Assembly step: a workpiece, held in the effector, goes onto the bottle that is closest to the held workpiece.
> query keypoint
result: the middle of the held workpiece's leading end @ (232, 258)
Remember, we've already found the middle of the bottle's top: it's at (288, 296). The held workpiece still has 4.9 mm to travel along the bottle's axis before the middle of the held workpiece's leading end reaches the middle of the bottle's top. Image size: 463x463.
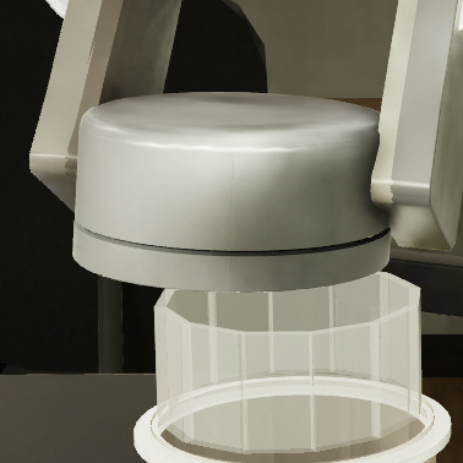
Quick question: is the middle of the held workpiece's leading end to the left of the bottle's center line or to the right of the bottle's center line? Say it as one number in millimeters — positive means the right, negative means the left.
-7
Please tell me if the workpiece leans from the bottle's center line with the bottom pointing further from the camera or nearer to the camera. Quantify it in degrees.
nearer, 1°
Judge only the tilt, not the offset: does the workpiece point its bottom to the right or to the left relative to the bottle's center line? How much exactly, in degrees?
left, 4°
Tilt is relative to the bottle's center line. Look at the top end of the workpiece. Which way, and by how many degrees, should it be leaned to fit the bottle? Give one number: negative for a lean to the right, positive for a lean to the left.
+4°
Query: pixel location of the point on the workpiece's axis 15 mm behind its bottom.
(238, 138)
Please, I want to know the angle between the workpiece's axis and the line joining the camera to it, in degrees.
77°
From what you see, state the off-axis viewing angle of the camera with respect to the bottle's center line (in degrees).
75°
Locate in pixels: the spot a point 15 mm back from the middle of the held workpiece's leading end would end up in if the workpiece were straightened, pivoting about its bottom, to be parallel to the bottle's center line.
(228, 138)
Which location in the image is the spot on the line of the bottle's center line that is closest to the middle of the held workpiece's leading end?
(287, 257)
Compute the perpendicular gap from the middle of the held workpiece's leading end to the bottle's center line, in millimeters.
7 mm
